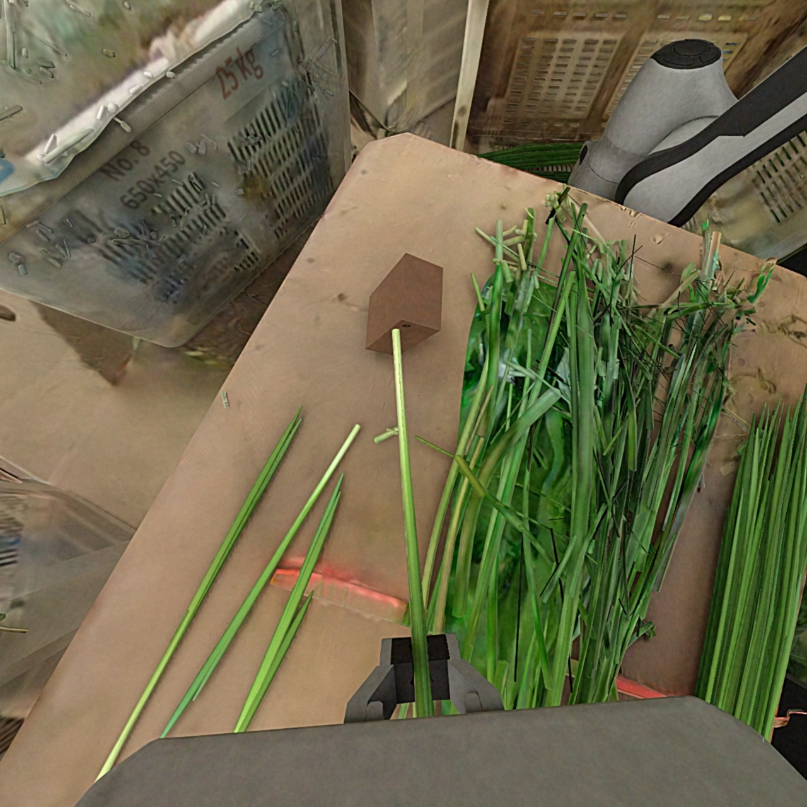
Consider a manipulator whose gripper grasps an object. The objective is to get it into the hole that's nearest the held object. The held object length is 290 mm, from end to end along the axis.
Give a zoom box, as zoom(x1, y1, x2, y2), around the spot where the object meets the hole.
zoom(340, 300, 440, 400)
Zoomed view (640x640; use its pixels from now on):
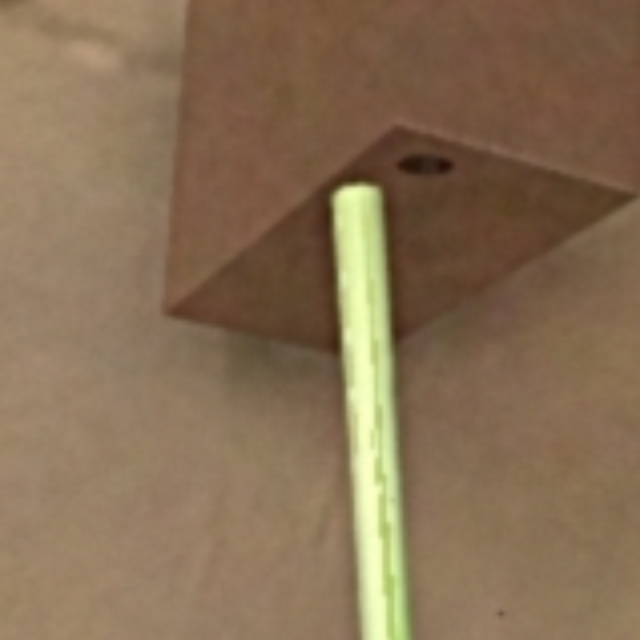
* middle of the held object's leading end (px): (356, 186)
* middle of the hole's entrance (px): (425, 165)
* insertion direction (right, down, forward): [0.06, -0.98, 0.18]
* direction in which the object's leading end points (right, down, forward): [-0.07, -0.96, 0.26]
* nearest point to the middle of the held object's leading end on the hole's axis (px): (422, 212)
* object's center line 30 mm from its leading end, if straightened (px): (338, 476)
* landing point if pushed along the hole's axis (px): (359, 139)
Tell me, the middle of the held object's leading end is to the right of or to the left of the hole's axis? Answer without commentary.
left
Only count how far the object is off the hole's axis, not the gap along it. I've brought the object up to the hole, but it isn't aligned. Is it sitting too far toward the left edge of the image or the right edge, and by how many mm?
The left edge, 6.9 mm
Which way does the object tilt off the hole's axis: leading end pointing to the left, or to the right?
left
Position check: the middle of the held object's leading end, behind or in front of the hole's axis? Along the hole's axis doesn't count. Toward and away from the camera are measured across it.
in front
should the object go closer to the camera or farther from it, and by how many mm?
farther from the camera, 5.1 mm
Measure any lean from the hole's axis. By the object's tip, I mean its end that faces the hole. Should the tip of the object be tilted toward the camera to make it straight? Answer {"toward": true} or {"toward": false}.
{"toward": true}
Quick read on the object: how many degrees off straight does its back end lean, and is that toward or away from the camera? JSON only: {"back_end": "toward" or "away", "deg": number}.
{"back_end": "toward", "deg": 5}
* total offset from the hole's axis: 8.6 mm
